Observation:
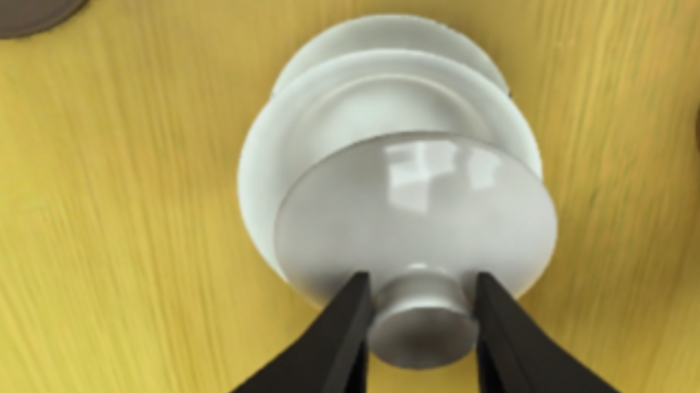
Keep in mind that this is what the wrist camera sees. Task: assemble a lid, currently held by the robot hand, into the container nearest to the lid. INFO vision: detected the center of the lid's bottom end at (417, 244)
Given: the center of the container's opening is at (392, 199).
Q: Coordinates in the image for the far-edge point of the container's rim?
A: (398, 310)
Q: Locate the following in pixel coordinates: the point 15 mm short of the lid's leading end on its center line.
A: (420, 290)
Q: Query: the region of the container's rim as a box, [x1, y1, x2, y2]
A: [249, 60, 532, 309]
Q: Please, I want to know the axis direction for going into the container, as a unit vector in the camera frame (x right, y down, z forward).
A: [-0.06, -0.41, 0.91]
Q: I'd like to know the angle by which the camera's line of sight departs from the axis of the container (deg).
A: 30°
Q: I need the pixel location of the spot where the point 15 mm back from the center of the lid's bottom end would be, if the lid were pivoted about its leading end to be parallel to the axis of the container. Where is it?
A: (420, 280)
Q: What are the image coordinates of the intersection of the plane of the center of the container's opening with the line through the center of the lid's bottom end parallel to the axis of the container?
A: (414, 216)
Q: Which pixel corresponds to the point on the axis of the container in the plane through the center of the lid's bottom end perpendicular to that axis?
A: (392, 227)
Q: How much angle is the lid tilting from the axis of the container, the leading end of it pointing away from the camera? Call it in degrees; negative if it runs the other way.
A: -12
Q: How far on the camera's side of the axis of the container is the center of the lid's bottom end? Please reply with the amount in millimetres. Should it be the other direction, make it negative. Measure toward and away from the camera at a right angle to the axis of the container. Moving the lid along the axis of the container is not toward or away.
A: -5.8
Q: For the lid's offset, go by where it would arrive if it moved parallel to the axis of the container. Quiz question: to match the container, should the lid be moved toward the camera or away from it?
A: Toward it
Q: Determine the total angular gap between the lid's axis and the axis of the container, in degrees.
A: 12°
